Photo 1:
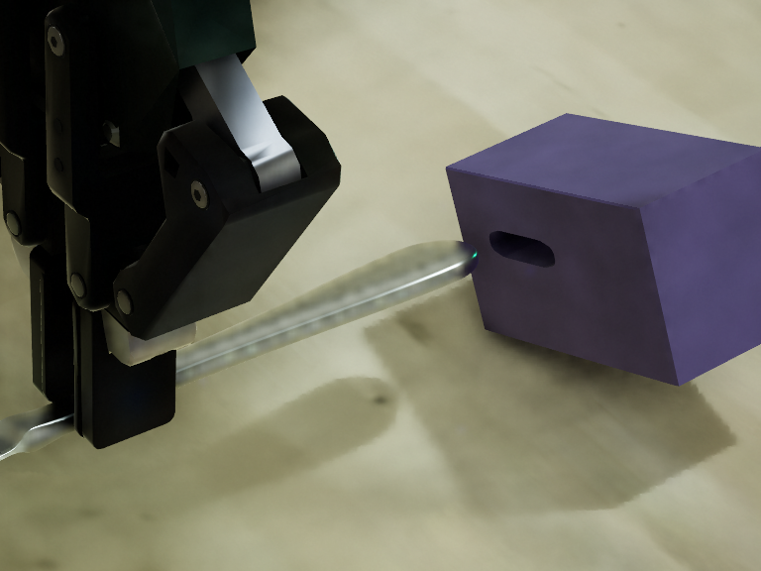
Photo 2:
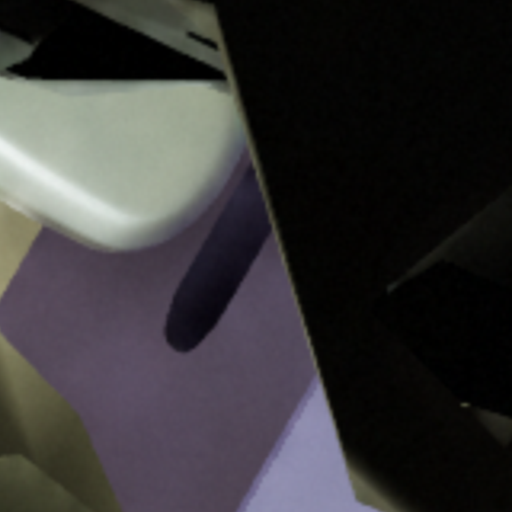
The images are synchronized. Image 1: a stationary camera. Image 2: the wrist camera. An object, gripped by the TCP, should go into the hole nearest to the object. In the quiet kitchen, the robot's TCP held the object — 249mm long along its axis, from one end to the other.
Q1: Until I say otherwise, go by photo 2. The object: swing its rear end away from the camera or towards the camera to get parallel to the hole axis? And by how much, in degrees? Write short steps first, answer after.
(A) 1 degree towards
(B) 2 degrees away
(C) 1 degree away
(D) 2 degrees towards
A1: If it were straight, the object would be seen about 43° from end-on
It's seen about 41° from end-on
Its rear end leans 43 - 41 = 2° towards the camera, so its leading end points away from the camera
Answer: B
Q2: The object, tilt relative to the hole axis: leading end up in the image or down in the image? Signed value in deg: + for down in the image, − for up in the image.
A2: -1
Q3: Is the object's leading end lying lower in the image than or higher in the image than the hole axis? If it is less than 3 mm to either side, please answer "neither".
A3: higher
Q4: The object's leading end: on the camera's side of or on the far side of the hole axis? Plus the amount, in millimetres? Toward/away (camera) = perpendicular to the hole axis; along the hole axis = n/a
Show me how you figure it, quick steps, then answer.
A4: Photo 2: leading end at (224, 166), hole at (235, 239)
Photo 1: leading end at (467, 248), hole at (521, 248)
Let g be the gap along the axis, d the offset away from photo 2's camera, and s the offset downward in photo 2
s ≈ -6.0 mm
In photo 2 it looks 3.8 mm out along the axis: 0.66 g + 0.75 d + 0.02 s = 3.8
In photo 1 it looks -5.5 mm across the axis (down is positive): 0.96 d + 0.27 s = -5.5
Solving: g = 10.5 mm, d = -4.0 mm
Answer: camera's side, 4.0 mm
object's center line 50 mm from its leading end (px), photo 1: (290, 322)
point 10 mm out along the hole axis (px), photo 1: (487, 264)
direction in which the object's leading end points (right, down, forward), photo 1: [0.81, -0.34, 0.48]
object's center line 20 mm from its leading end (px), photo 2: (94, 101)
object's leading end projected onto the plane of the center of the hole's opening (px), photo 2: (288, 199)
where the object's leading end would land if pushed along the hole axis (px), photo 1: (502, 231)
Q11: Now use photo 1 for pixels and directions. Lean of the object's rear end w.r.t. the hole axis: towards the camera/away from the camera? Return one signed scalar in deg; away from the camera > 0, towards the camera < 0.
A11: -1
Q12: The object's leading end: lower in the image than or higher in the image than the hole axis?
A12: higher
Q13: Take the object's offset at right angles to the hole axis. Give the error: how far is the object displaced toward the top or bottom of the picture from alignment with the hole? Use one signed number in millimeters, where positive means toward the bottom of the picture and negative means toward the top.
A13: -5.5 mm
